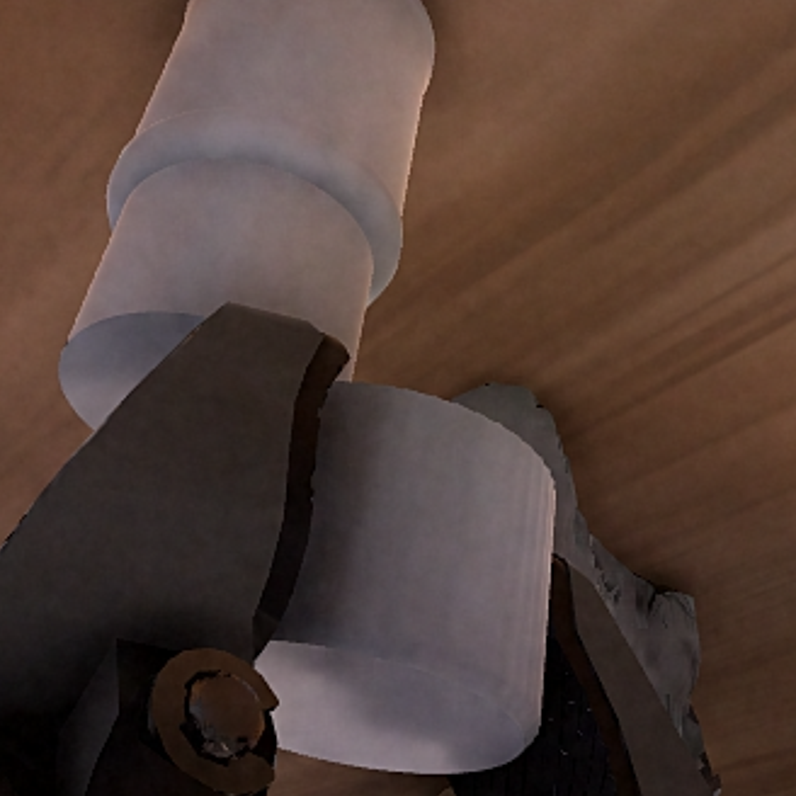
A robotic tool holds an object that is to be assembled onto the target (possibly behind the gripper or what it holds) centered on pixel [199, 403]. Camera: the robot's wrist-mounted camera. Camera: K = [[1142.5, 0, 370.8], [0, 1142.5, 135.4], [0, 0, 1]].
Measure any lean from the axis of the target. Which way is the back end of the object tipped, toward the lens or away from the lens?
Away from the lens
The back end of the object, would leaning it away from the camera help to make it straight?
No
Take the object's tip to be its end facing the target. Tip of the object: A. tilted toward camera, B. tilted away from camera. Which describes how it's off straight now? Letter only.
A
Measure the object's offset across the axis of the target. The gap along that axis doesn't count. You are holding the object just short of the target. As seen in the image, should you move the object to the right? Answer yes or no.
No
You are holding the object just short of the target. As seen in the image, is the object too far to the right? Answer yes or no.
Yes
